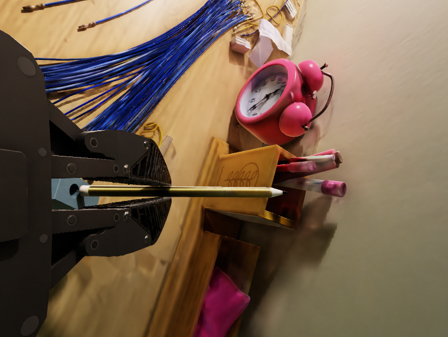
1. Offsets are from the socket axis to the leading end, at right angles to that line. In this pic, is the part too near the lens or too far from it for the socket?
Too far

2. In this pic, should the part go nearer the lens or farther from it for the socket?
Nearer
